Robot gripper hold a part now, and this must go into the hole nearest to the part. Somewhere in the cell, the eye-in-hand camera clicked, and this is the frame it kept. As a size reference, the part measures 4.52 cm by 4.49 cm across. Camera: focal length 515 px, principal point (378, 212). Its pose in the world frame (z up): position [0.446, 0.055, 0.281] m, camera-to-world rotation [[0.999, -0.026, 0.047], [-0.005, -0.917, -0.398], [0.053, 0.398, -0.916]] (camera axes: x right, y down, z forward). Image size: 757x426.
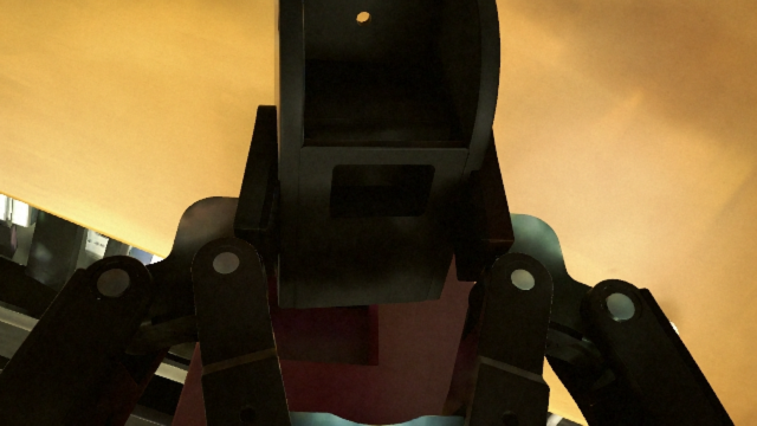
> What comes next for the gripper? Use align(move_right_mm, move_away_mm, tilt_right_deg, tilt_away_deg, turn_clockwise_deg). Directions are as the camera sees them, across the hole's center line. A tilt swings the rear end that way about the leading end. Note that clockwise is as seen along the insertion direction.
align(-10.1, 4.6, 0, 0, 9)
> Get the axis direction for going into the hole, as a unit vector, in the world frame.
[-0.13, -0.95, -0.29]
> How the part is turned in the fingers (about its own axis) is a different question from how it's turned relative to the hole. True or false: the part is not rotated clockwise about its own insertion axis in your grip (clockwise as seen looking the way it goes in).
True
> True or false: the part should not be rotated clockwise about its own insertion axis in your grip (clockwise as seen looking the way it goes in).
False
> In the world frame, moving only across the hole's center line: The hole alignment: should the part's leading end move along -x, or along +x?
-x
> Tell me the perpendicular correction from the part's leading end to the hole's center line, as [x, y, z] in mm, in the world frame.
[-9.7, 2.7, -4.7]
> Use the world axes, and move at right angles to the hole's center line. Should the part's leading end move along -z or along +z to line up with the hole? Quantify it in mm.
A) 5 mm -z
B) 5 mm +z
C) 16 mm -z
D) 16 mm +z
A
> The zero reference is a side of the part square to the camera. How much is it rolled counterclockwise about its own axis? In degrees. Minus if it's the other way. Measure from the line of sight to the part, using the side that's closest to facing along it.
13
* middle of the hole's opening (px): (313, 304)
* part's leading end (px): (350, 248)
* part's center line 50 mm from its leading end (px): (370, 101)
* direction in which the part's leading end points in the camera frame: [-0.13, 0.76, 0.64]
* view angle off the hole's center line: 39°
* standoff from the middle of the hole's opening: 34 mm
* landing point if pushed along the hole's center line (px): (340, 317)
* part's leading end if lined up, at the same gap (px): (319, 234)
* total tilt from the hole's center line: 0°
